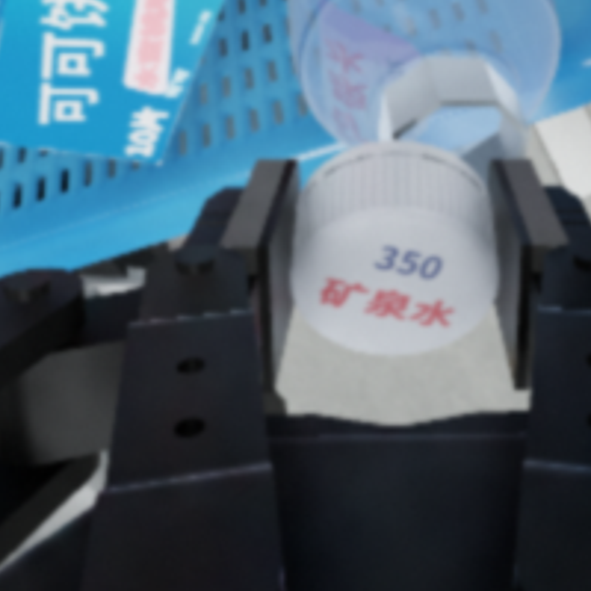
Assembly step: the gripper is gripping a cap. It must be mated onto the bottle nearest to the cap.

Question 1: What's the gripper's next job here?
Swing the cap's rear end 7° right and 3° to the far side, pivoting on its leading end. Move the cap 13.5 mm right and 2.4 mm to the far side. Then guide it straight on.

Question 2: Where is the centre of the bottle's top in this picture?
(459, 156)

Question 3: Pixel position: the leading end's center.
(394, 215)

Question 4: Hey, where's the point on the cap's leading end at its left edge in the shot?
(299, 230)

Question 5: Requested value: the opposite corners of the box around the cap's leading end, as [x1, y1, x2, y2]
[296, 139, 491, 282]

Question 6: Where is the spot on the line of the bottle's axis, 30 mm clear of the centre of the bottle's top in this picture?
(495, 281)

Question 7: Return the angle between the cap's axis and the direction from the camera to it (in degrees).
43°

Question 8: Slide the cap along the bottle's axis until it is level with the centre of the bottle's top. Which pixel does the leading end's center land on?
(384, 164)

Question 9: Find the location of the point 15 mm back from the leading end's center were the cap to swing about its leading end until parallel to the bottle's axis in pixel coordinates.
(407, 283)
